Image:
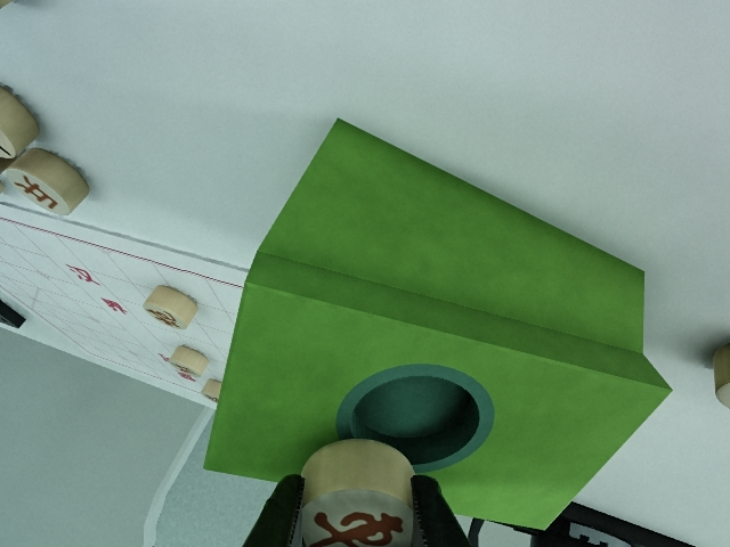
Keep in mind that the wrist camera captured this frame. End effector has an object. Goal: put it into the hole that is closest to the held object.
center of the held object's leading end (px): (358,478)
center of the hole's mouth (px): (415,423)
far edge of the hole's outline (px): (415,464)
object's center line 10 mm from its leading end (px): (357,521)
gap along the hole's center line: 4 mm
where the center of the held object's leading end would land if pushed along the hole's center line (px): (358,460)
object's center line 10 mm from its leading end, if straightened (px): (358,523)
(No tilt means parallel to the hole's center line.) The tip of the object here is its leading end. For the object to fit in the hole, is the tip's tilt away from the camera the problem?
Yes
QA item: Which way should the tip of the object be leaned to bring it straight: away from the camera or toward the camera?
The tip should be leaned 5° toward the camera.
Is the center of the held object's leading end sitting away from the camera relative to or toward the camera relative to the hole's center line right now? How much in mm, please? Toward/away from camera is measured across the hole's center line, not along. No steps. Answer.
away, 11 mm
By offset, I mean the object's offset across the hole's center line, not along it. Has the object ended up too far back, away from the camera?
Yes
